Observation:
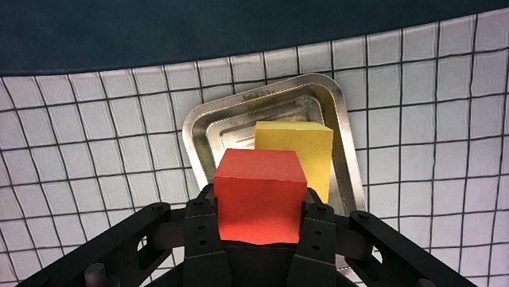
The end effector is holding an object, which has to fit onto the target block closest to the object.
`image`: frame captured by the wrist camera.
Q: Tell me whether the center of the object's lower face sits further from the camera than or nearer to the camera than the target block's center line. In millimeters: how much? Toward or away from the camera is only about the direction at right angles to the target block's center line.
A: nearer, 6.5 mm
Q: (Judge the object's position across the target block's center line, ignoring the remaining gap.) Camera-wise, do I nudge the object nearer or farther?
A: farther
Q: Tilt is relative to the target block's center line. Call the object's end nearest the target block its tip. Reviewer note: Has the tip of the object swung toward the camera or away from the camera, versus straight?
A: The tip has swung 6° toward the camera.
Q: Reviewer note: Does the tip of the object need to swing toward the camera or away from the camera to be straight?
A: The tip needs to swing 6° away from the camera.
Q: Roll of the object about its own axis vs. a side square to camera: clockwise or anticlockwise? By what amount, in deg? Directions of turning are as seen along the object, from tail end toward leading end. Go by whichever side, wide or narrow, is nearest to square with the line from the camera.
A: clockwise, 1°
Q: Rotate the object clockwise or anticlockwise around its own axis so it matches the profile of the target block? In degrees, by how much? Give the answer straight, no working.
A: anticlockwise, 1°
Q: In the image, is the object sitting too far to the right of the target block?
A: No
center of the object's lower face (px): [259, 179]
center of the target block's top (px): [292, 167]
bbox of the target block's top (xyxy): [253, 128, 334, 203]
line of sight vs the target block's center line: 19°
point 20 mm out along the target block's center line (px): [295, 174]
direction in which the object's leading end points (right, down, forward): [0.03, -0.31, 0.95]
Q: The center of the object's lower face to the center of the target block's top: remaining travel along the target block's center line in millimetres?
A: Can't tell exactly from this far: roughly 22 to 44 mm. A closer look would settle it.
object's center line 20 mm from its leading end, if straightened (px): [259, 190]
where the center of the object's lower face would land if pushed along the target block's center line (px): [260, 166]
